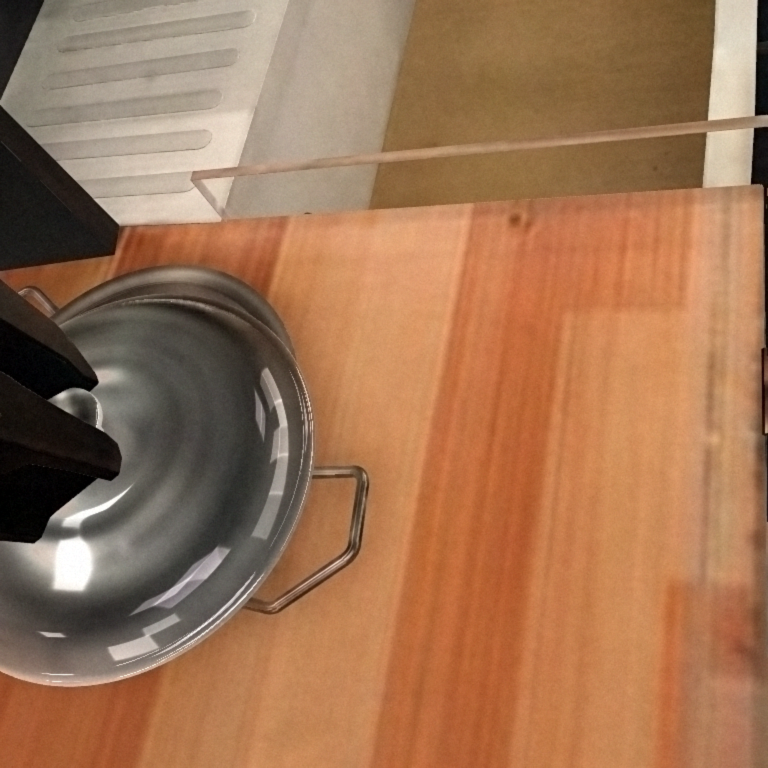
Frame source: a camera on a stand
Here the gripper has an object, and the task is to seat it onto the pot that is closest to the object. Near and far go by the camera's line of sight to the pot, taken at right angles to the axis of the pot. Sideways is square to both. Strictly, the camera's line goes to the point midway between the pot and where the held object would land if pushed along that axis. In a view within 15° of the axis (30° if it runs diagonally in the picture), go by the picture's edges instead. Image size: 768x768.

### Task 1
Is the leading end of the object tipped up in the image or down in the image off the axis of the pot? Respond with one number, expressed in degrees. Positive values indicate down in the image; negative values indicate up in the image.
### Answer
6
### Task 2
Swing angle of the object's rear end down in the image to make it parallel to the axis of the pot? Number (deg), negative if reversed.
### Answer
6
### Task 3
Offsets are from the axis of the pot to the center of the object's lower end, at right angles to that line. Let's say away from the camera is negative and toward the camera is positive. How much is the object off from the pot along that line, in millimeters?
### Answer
+17.5 mm
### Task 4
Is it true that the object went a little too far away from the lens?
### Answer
No
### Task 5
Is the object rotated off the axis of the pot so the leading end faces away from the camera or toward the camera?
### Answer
Away
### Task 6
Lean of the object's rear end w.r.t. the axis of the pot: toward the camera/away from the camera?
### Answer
Toward
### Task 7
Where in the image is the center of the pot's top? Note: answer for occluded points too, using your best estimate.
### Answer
(120, 429)
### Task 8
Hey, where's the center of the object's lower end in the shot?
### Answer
(116, 468)
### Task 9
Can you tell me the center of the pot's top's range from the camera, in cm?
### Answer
22.2 cm
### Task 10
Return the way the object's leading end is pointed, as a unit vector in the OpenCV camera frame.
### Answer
[0.23, 0.48, 0.84]
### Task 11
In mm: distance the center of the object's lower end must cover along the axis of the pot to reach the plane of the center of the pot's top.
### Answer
12.8 mm
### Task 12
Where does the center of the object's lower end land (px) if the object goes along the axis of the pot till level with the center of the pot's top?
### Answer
(148, 487)
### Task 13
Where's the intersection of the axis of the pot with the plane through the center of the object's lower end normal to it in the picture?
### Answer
(88, 408)
